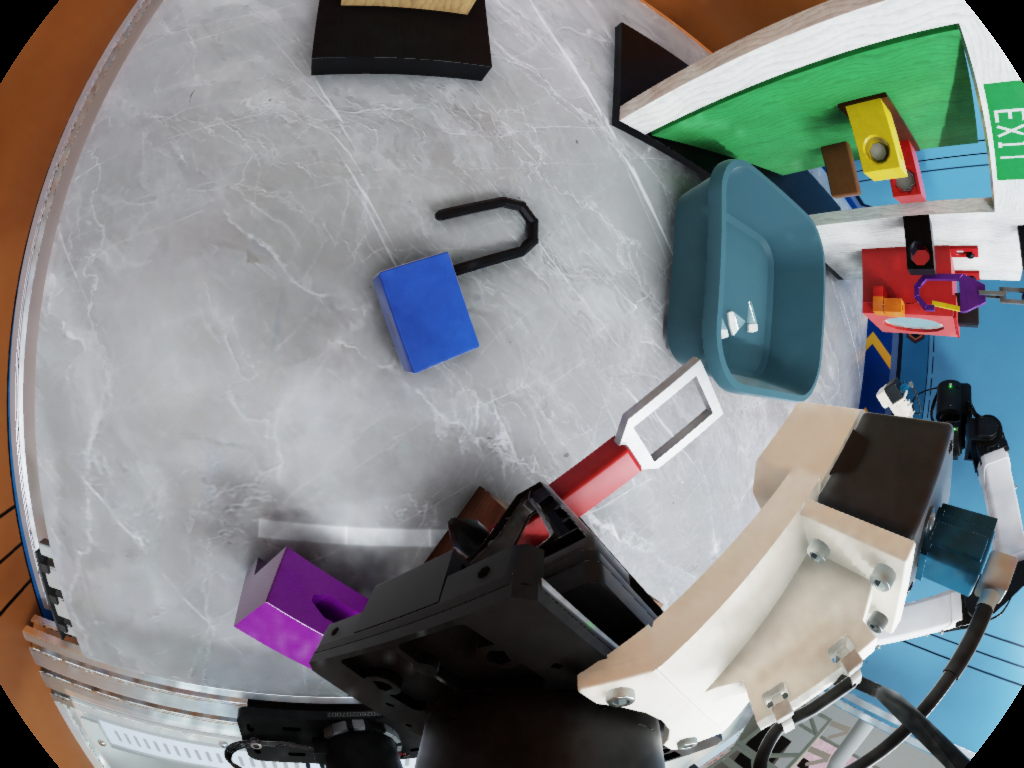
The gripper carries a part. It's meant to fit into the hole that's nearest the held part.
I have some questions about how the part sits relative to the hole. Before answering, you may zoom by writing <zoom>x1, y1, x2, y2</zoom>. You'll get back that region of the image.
<zoom>170, 138, 800, 768</zoom>
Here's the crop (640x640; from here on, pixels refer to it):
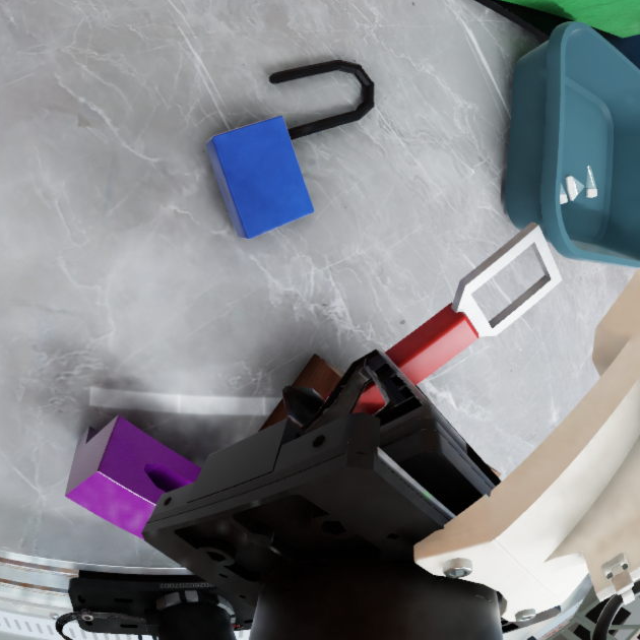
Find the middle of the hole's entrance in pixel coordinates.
(184, 489)
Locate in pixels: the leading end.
(310, 429)
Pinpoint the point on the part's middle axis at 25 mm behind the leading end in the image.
(357, 399)
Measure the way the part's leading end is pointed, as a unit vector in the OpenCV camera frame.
[-0.79, 0.61, 0.05]
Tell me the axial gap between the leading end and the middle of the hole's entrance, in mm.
88.3
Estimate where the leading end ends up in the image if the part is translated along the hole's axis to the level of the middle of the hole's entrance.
(190, 500)
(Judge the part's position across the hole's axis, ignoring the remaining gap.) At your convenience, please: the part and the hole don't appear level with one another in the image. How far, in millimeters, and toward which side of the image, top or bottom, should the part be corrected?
Toward the top, 6.6 mm
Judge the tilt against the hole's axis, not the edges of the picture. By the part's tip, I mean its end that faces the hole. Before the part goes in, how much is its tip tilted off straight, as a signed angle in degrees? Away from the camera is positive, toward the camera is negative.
-7°
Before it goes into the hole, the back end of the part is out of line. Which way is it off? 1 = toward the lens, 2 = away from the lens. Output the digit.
2
